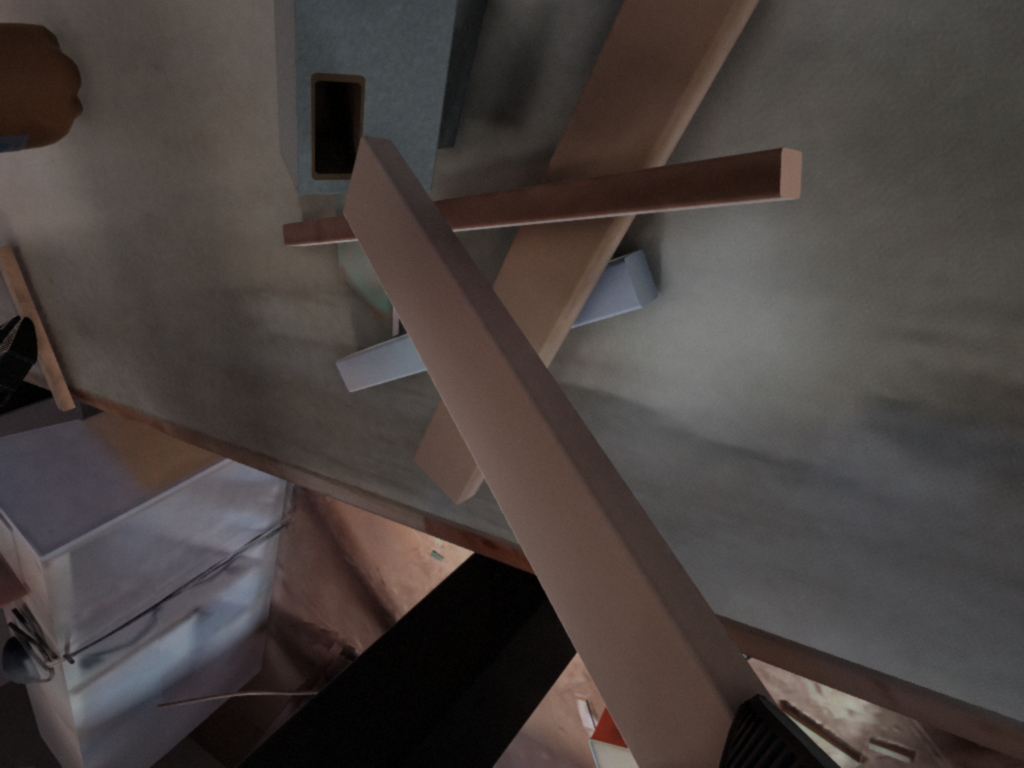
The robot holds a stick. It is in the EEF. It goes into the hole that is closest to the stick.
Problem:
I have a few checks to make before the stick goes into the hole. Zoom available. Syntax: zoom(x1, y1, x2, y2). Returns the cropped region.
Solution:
zoom(190, 0, 610, 420)
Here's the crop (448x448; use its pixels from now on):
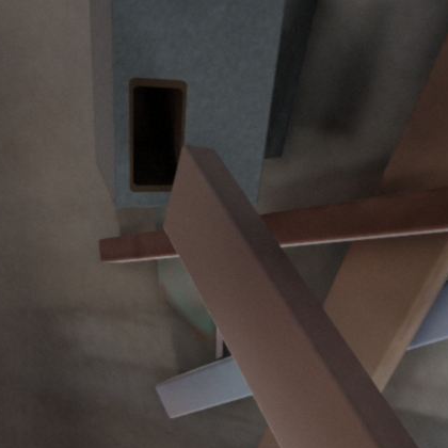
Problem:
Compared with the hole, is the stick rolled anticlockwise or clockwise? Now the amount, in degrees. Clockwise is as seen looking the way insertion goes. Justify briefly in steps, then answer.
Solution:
Across its leading end, its midline runs from (172, 187) to (204, 192)
Matched to the hole, that would run from (171, 190) to (204, 189)
So it's rolled about 10° clockwise
=> clockwise, 10 degrees
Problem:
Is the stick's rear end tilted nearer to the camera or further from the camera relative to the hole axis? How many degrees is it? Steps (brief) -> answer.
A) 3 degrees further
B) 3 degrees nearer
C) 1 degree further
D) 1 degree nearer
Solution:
Leading end at (188, 189)
50 mm back along its center line: (251, 294)
If it were straight, that would be at (246, 289)
The difference has a component of 7.6 px further from the camera
At about 3.05 px/mm, that's 7.6 / 3.05 = 2.5 mm
Its rear end leans asin(2.5 / 50) = 3° that way, so its leading end points nearer to the camera
=> A
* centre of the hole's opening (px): (157, 138)
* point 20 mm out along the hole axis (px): (174, 168)
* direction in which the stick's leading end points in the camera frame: [-0.45, -0.71, 0.54]
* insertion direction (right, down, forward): [-0.42, -0.69, 0.59]
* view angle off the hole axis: 28 degrees
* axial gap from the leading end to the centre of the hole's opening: 33.8 mm
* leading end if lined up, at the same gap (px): (187, 190)
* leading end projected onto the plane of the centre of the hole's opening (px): (158, 138)
